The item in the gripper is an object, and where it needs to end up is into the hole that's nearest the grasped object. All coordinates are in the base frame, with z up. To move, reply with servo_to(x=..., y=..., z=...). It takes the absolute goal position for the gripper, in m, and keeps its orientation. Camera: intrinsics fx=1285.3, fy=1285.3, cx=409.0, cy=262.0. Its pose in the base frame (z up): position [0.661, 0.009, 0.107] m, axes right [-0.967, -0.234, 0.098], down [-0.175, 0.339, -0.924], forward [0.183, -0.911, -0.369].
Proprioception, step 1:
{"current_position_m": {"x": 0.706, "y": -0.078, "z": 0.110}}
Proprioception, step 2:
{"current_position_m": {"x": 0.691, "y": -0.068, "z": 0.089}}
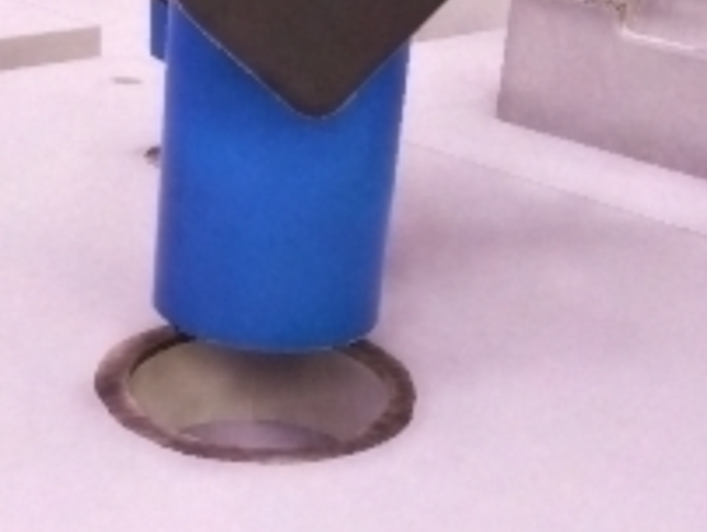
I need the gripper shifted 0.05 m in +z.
servo_to(x=0.691, y=-0.068, z=0.139)

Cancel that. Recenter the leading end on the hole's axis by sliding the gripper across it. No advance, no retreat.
servo_to(x=0.689, y=-0.063, z=0.089)
